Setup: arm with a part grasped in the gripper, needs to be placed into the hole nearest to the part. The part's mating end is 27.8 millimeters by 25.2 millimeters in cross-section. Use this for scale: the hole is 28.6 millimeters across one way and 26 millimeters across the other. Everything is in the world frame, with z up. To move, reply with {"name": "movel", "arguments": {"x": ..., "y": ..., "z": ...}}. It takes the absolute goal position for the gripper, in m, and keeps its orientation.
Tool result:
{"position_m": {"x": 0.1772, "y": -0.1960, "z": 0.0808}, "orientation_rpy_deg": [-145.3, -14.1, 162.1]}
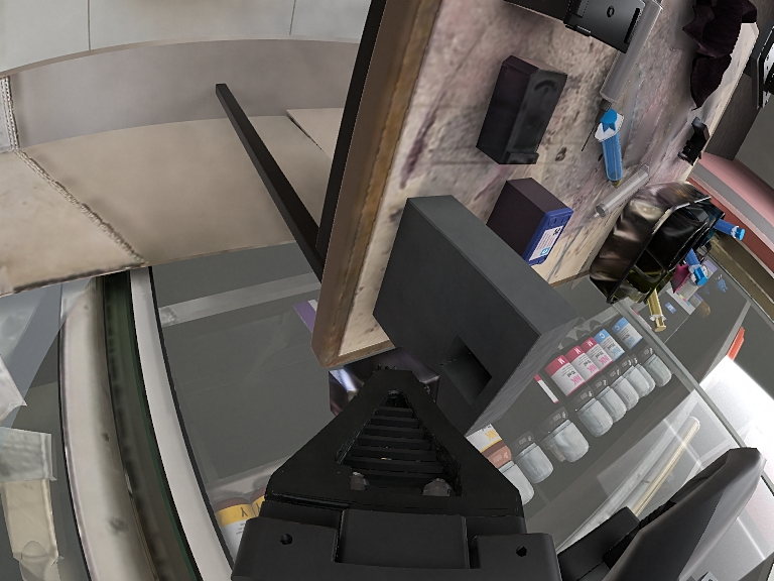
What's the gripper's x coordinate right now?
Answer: 0.1772
